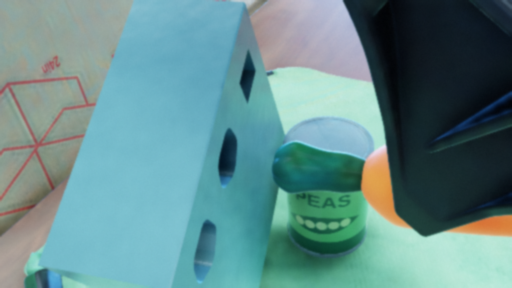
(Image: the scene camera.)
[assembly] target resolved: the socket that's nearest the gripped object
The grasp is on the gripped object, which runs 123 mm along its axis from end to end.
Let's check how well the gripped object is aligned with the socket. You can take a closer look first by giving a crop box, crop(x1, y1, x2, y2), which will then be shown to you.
crop(170, 48, 410, 288)
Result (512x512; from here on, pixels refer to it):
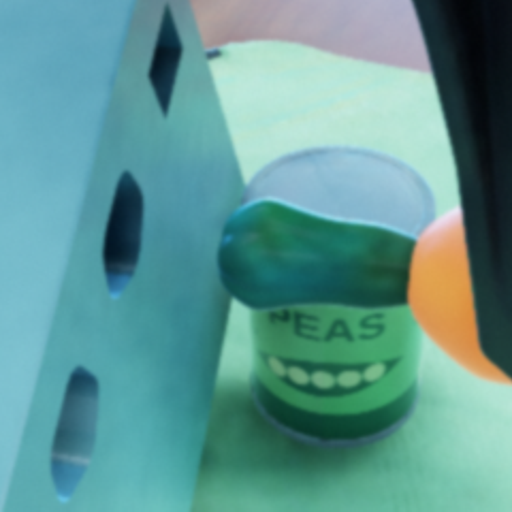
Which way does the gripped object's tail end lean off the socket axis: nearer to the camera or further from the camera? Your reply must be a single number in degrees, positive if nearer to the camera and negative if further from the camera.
3
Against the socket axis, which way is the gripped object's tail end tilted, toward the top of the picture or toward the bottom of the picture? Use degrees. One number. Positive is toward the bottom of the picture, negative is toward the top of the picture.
-1
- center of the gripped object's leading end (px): (223, 249)
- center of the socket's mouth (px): (124, 233)
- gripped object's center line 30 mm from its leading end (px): (414, 270)
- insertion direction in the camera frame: [-0.96, -0.11, 0.25]
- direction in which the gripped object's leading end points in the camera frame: [-0.95, -0.09, 0.30]
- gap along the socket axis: 16.9 mm
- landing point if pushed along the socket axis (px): (123, 237)
